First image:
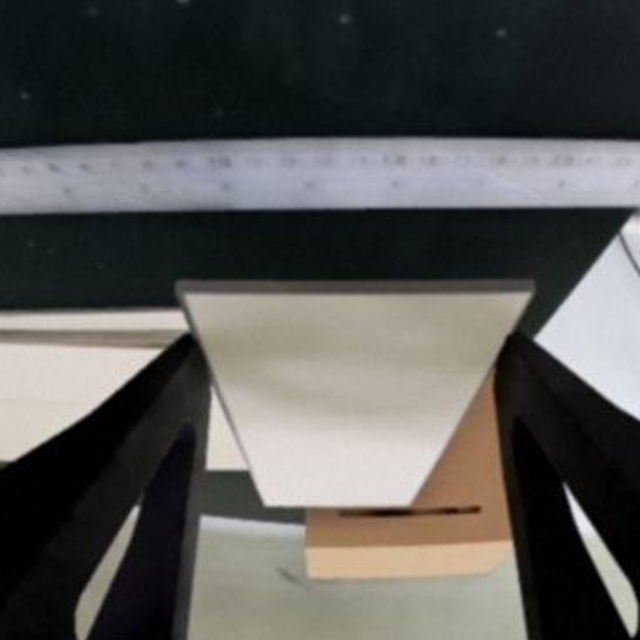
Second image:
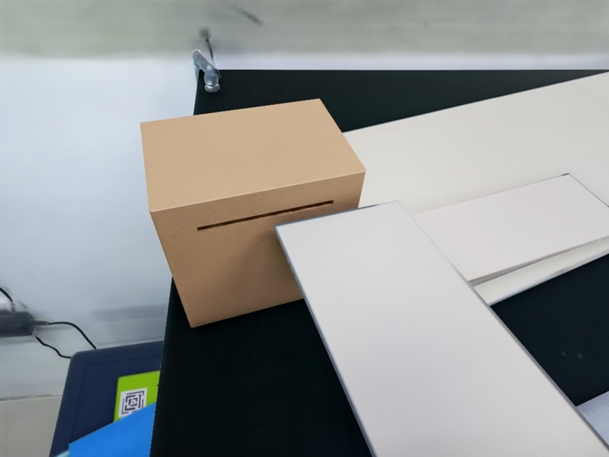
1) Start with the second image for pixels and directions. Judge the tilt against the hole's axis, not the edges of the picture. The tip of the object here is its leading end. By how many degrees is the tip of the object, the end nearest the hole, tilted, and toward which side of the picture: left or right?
2.8° to the left
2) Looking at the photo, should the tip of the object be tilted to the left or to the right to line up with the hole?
To the right.
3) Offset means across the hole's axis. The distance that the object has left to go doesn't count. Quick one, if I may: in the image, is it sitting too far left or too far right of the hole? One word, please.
right
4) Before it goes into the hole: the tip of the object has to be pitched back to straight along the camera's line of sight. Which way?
Toward the lens
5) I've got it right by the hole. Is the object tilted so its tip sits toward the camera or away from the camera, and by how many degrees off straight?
Tip away from the camera, 7.2°
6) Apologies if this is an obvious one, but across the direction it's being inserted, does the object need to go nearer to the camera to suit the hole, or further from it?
nearer
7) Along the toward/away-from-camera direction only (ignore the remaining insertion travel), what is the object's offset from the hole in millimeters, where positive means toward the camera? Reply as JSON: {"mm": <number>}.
{"mm": -10.7}
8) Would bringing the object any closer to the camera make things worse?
No
